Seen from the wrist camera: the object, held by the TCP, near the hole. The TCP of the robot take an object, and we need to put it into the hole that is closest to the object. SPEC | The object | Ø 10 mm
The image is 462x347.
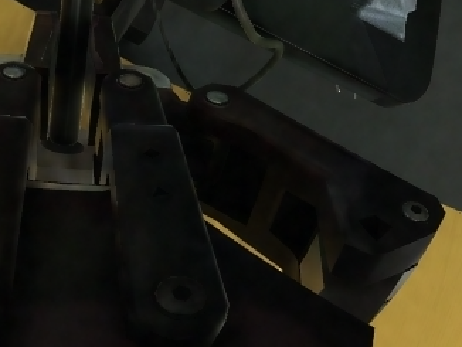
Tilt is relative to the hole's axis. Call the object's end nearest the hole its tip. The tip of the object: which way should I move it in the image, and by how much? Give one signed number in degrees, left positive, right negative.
3°
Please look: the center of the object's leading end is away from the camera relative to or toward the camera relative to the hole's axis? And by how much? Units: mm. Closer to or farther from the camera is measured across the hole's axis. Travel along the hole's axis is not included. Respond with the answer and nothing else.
Away, 0.7 mm
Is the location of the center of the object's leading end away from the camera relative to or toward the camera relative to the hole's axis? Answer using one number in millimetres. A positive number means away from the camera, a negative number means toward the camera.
0.7
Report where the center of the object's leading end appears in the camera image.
[63, 143]
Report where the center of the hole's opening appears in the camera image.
[62, 145]
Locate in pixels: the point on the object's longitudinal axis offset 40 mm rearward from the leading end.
[75, 24]
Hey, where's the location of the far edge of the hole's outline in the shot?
[63, 137]
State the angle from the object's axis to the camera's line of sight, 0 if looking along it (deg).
69 degrees
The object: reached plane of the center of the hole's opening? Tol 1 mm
Yes
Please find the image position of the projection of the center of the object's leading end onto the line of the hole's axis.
[62, 143]
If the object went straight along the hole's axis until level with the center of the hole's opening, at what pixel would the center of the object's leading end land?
[62, 144]
